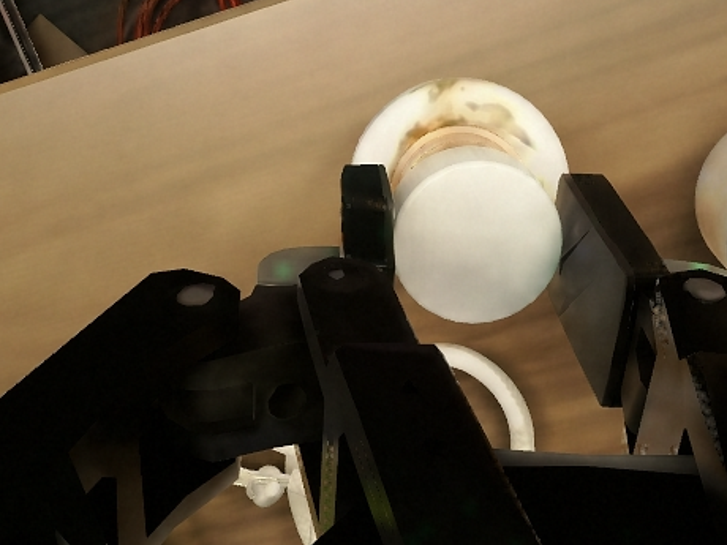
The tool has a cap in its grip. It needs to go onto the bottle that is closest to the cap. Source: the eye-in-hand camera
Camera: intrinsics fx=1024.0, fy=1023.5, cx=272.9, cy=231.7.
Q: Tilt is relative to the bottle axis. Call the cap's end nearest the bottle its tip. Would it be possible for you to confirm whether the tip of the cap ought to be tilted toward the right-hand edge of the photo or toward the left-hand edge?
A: It ought to be tilted toward the right-hand edge.
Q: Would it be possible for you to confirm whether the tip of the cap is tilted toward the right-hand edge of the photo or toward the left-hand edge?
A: It is tilted toward the left-hand edge.
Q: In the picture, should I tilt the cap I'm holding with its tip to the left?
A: No
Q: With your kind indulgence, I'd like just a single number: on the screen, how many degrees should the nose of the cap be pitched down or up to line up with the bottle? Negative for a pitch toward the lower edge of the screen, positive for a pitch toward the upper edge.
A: -6°
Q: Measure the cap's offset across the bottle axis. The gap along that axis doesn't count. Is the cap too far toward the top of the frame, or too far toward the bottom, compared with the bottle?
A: Too far toward the bottom
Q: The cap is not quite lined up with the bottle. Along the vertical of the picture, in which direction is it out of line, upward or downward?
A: Downward
